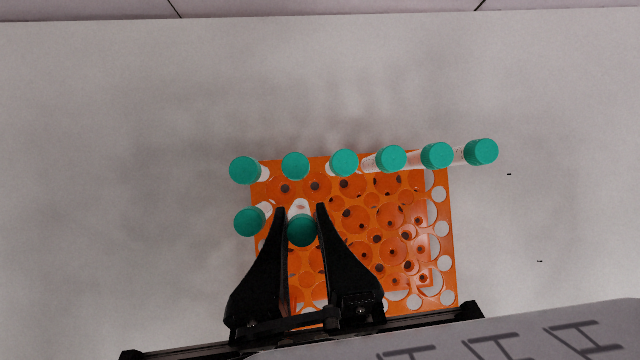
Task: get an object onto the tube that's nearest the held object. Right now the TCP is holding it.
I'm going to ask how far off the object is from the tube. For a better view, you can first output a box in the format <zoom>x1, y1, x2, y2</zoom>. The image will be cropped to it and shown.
<zoom>260, 190, 360, 290</zoom>
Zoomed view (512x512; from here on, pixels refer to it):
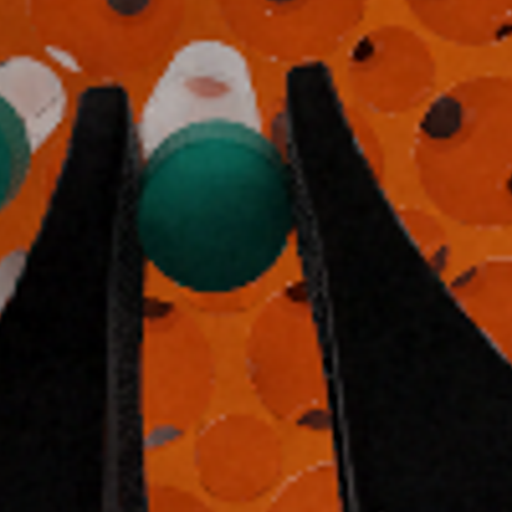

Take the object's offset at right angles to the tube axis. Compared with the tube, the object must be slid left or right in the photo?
Left

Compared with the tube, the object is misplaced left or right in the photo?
Right

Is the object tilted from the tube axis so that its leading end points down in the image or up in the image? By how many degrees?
up, 1°

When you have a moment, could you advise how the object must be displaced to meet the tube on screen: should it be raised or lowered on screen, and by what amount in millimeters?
Raised, 9.0 mm

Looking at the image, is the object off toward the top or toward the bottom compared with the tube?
It's off toward the bottom of the image.

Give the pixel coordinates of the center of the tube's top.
[200, 128]

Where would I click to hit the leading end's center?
[216, 197]

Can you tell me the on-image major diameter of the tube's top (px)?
120 px

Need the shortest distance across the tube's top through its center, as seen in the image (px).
117 px

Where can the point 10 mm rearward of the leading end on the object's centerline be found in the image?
[215, 214]

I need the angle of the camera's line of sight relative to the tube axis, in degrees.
9°

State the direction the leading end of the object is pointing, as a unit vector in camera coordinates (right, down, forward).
[-0.07, 0.00, 1.00]

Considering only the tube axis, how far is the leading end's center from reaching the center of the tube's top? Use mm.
Unclear from nearly end-on: about 0 to 16 mm. A look from the side would help.

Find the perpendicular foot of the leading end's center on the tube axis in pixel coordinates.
[200, 131]

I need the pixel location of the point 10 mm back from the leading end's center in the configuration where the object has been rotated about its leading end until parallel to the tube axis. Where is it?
[215, 213]

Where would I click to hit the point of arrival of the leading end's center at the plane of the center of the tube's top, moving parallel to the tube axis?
[216, 192]
